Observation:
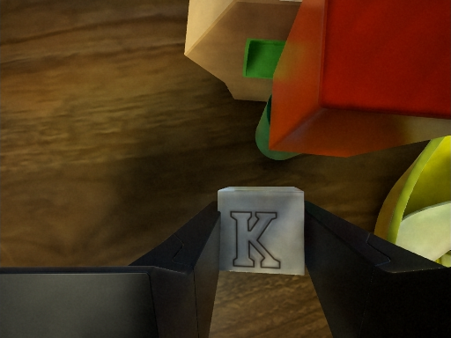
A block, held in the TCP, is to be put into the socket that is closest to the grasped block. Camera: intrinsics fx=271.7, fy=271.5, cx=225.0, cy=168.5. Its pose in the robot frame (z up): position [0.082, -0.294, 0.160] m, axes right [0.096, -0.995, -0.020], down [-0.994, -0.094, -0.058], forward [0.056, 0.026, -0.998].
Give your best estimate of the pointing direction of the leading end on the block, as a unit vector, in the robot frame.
[0.99, 0.10, 0.04]

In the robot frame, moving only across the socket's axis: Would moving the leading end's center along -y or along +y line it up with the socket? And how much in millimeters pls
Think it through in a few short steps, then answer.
Move right ≈ 6.1 mm, along [0.01, -0.99, 0.14]
Move to the far side ≈ -0.4 mm, along [0.00, -0.14, -0.99]
y: 6.1 × -0.99 + -0.4 × -0.14 = -6.0 mm
=> 6.0 mm -y

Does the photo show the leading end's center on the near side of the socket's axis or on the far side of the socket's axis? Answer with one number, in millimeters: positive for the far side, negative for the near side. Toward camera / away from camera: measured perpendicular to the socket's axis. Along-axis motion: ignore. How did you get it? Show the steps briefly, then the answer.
Leading end at (260, 188), socket at (285, 63)
Gap along the axis ≈ 51.3 mm
Pushed straight in, it lands at (270, 63)
Its miss has a component of 0.4 px to the far side
Scale that way ≈ 1.11 px/mm
Offset = 0.4 / 1.11 = 0.4 mm
=> 0.4

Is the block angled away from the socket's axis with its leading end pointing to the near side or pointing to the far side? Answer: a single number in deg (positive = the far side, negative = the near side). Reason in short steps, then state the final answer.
Leading end at (260, 188)
20 mm back along its center line: (260, 238)
If it were straight, that would be at (256, 238)
The difference has a component of 0.5 px to the far side
At about 0.47 px/mm, that's 0.5 / 0.47 = 1.1 mm
Its back end leans asin(1.1 / 20) = 3° that way, so its leading end points to the near side
=> -3

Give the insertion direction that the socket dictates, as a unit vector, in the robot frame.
[1.00, 0.01, 0.00]

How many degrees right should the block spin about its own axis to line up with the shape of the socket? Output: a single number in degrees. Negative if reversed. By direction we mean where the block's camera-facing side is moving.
7

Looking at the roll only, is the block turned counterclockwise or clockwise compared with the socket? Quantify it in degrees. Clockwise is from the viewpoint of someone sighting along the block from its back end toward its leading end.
7 degrees counterclockwise

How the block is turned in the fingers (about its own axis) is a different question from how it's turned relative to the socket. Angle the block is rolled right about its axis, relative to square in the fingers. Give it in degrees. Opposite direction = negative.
-8
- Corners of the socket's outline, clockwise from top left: (249, 39), (339, 46), (313, 80), (245, 75)
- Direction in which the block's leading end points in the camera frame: [0.00, -1.00, 0.02]
